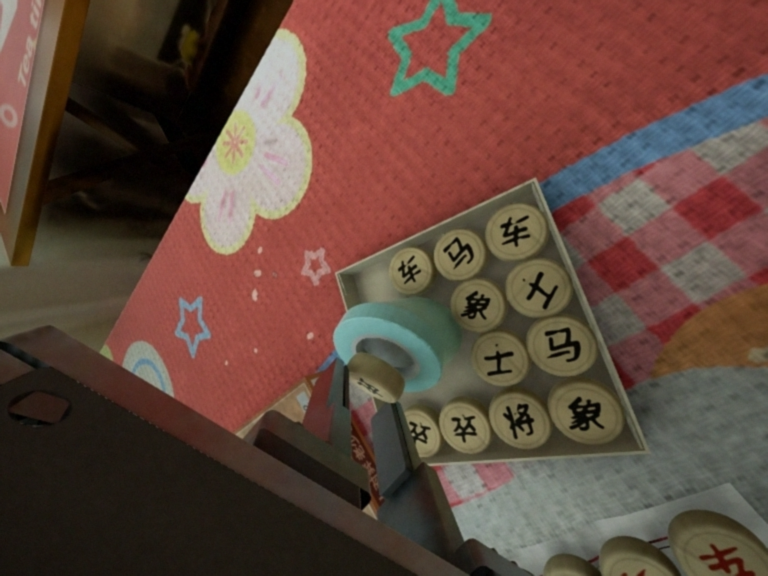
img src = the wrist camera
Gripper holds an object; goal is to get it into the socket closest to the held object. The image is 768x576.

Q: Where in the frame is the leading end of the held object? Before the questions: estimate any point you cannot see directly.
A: [380, 367]
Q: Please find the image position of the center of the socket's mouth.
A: [384, 358]
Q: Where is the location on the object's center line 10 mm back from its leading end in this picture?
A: [370, 386]
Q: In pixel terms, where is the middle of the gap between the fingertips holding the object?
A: [359, 393]
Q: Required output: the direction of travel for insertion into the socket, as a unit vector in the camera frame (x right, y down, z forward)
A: [0.34, -0.64, 0.69]
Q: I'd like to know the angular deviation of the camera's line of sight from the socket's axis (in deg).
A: 58
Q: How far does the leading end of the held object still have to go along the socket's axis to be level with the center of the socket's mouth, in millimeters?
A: 5.2 mm
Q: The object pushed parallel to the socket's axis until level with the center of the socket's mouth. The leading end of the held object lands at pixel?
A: [384, 358]
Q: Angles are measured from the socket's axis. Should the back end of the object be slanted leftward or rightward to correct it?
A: It should be slanted rightward.
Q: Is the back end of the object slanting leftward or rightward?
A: It slants leftward.
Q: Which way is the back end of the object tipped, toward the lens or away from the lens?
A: Away from the lens
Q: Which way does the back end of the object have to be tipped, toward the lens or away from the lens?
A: Toward the lens
